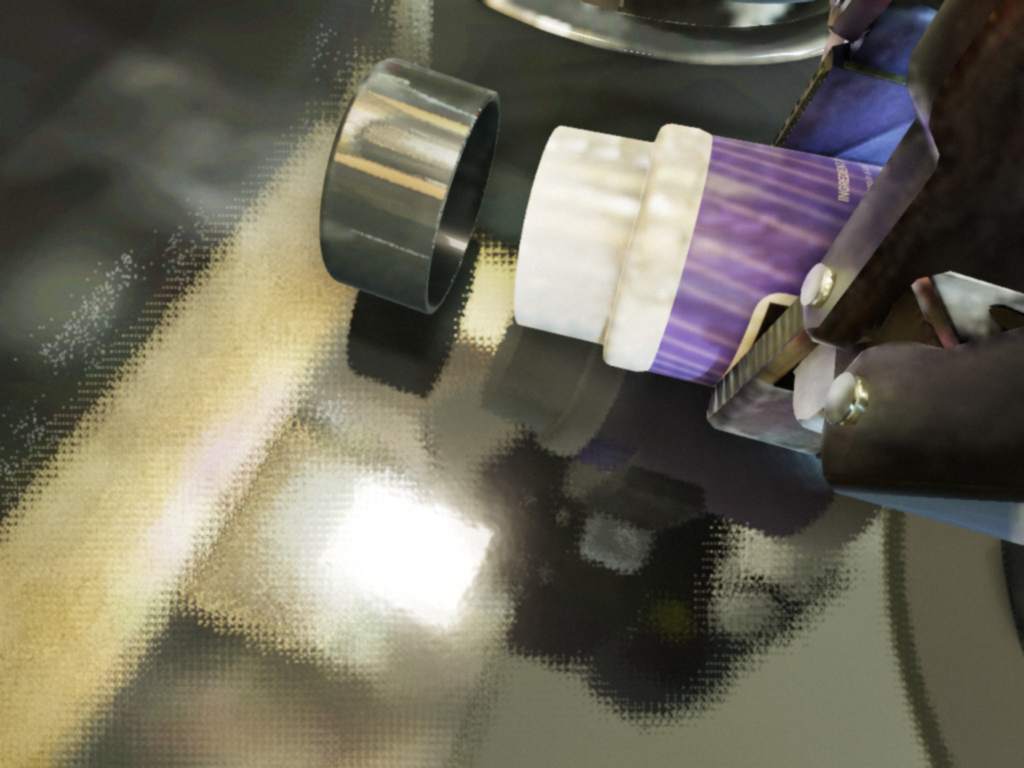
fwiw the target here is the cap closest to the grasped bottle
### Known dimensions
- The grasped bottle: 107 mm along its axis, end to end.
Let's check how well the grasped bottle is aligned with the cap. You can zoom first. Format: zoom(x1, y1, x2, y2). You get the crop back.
zoom(330, 0, 880, 550)
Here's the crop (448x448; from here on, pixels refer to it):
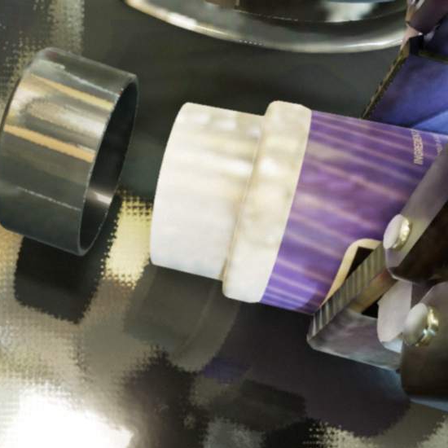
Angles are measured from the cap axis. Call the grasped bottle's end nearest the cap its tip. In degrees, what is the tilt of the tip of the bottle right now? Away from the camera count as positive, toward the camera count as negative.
+7°
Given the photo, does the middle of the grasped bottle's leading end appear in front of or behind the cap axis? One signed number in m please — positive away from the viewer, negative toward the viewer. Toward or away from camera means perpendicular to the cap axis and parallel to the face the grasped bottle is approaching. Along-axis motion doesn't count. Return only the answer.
-0.001
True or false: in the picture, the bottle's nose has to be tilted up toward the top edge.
True
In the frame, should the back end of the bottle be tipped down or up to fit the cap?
down
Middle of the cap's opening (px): (109, 170)
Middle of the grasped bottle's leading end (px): (170, 186)
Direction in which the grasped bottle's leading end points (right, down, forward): [-0.96, -0.25, 0.14]
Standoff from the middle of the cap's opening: 0.016 m
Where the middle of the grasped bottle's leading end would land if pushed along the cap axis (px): (109, 165)
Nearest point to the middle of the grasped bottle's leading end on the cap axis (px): (169, 191)
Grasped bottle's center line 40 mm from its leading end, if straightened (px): (326, 241)
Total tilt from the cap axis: 10°
